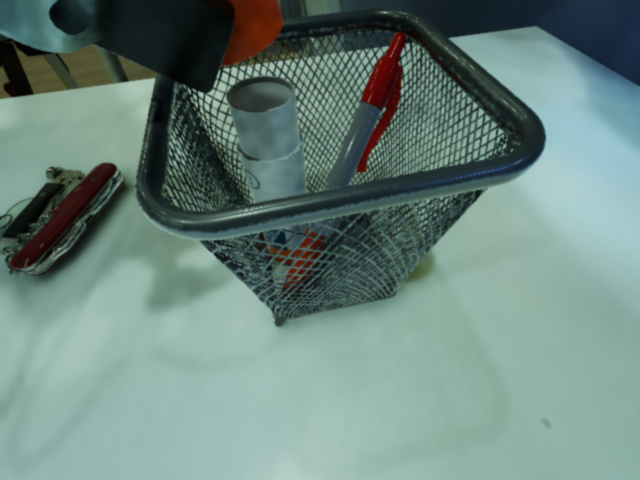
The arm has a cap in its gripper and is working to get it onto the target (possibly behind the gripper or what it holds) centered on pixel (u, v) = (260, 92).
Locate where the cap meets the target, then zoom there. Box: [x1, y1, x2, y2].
[170, 0, 340, 170]
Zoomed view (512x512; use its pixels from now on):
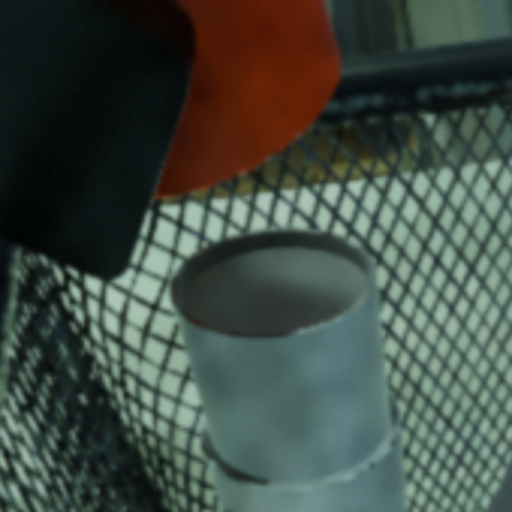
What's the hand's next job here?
Swing the cap's top 13 degrees right and 5 degrees farther from the camera, pivoting on its lower end. Move the cap 3 mm right and 2 mm farther from the camera. Then guide it straight on.
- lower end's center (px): (206, 107)
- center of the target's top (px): (273, 278)
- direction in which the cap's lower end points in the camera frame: [0.21, 0.43, 0.88]
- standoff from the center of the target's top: 18 mm
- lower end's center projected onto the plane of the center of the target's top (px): (247, 291)
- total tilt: 14 degrees
